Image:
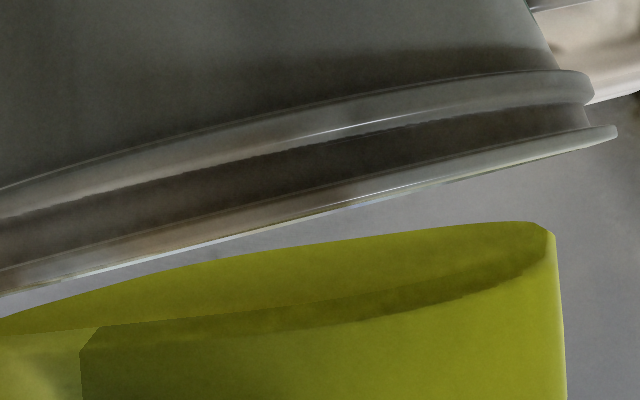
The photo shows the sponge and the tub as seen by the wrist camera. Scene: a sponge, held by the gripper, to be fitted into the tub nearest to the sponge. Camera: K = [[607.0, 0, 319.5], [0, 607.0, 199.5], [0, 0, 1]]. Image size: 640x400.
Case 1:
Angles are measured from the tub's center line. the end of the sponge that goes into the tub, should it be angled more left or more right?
left
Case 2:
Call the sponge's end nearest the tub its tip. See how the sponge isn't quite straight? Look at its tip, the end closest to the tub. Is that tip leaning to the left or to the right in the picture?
Right
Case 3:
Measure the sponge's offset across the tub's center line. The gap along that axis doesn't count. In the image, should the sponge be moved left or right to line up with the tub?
Right
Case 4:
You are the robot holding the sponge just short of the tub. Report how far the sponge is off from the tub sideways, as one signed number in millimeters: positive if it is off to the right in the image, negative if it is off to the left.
-0.9 mm
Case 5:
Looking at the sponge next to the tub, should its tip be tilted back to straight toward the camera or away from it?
Its tip should be tilted back away from the camera.
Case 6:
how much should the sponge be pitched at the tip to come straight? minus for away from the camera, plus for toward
-2°
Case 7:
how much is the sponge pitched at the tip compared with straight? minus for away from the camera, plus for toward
+2°
